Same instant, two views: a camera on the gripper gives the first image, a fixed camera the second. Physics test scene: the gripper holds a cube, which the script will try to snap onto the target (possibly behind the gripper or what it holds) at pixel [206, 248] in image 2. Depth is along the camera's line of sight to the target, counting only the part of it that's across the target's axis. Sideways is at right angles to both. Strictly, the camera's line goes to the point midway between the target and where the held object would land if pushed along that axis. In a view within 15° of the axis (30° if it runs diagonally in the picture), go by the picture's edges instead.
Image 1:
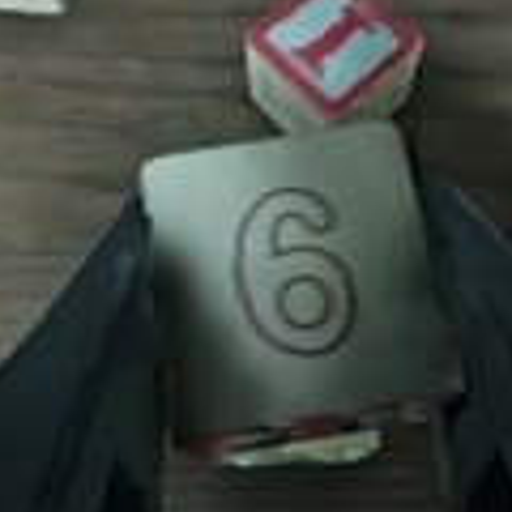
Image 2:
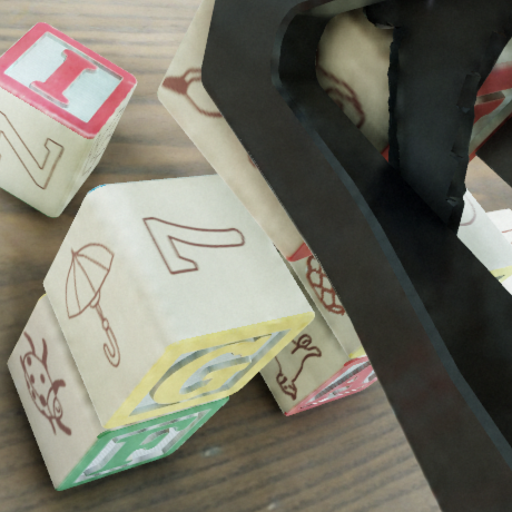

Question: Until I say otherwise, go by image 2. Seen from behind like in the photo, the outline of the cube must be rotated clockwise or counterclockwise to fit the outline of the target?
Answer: clockwise

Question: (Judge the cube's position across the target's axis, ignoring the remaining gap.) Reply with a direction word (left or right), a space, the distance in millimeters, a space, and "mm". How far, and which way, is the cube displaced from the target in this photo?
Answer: right 1.5 mm

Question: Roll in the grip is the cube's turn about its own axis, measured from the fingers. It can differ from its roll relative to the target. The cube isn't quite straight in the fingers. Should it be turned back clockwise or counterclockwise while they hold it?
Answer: It should be turned back clockwise, 8 degrees.

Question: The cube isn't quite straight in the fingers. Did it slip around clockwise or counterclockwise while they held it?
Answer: It slipped around counterclockwise, 8 degrees.

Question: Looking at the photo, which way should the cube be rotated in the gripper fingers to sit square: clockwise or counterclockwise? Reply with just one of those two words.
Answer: clockwise

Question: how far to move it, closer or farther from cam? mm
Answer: closer, 1.7 mm
